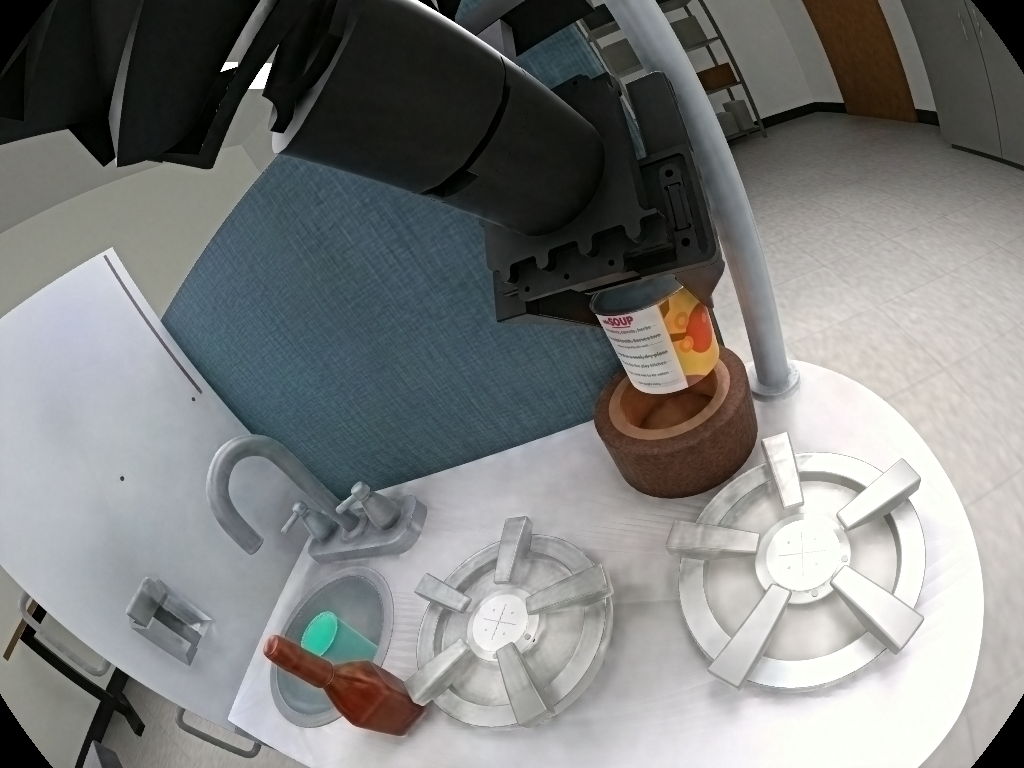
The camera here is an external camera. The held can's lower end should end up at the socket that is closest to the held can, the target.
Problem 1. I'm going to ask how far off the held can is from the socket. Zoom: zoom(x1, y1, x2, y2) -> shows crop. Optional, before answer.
zoom(550, 230, 780, 460)
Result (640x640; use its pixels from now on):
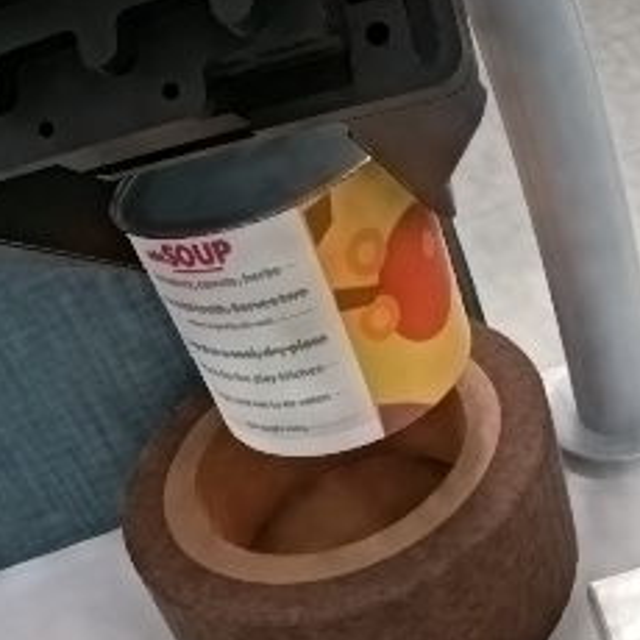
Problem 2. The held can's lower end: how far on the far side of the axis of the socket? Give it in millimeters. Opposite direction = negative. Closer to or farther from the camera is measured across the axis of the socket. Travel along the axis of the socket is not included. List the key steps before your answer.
Bottom at (344, 366), socket at (327, 447)
Gap along the axis ≈ 15.6 mm
Pushed straight in, it lands at (364, 419)
Its miss has a component of 11.7 px to the far side
Scale that way ≈ 2.7 px/mm
Offset = 11.7 / 2.7 = 4.3 mm
Final answer: 4.3
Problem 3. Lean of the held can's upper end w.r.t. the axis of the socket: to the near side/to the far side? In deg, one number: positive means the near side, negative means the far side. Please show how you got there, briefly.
If it were straight, the held can would be seen about 55° from end-on
It's seen about 57° from end-on
Its upper end leans 57 - 55 = 2° to the far side, so its bottom points to the near side
Final answer: -2
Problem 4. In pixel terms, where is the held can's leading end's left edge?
(224, 416)
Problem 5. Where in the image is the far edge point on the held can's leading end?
(317, 305)
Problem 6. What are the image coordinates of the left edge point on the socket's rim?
(194, 499)
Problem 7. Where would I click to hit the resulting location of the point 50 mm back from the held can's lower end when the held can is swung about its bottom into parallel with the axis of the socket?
(265, 173)
